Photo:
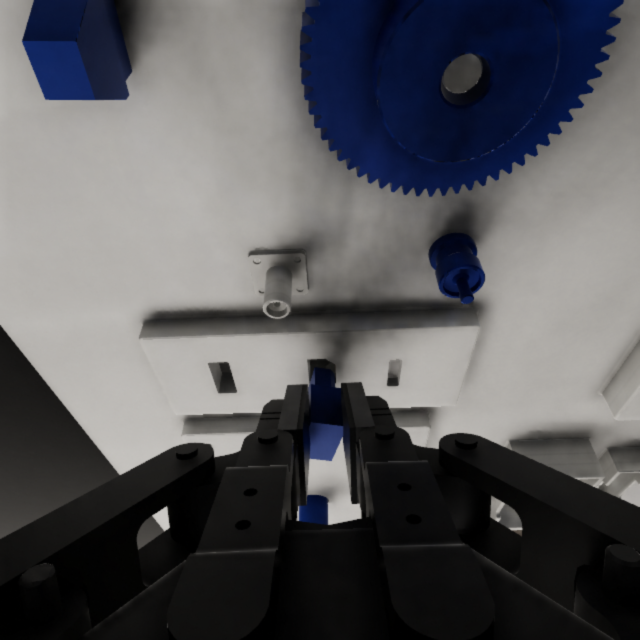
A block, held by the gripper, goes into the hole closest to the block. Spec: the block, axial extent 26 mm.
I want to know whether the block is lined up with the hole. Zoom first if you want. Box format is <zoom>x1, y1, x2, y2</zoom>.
<zoom>240, 330, 400, 490</zoom>
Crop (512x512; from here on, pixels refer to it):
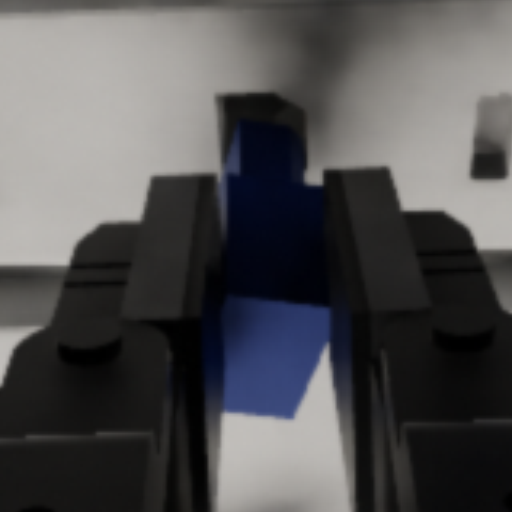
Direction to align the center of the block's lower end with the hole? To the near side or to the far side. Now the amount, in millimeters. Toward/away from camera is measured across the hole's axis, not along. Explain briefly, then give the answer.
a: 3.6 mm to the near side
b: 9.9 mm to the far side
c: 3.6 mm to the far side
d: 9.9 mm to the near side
Leading end at (257,169), hole at (262,143)
Gap along the axis ≈ 1.2 mm
Pushed straight in, it lands at (257,161)
Its miss has a component of 18.1 px to the far side
Scale that way ≈ 5.03 px/mm
Offset = 18.1 / 5.03 = 3.6 mm
Answer: a
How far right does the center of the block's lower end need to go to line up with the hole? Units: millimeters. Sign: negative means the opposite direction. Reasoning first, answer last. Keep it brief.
Leading end at (257,169), hole at (262,143)
Gap along the axis ≈ 1.2 mm
Pushed straight in, it lands at (257,161)
Its miss has a component of 5.5 px left
Scale that way ≈ 8.48 px/mm
Offset = 5.5 / 8.48 = 0.6 mm
Answer: 0.6
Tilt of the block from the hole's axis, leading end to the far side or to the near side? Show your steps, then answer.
Leading end at (257,169)
20 mm back along its center line: (260,311)
If it were straight, that would be at (260,320)
The difference has a component of 8.3 px to the near side
At about 4.72 px/mm, that's 8.3 / 4.72 = 1.8 mm
Its tail end leans asin(1.8 / 20) = 5° that way, so its leading end points to the far side
Answer: far side
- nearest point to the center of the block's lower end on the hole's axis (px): (262,151)
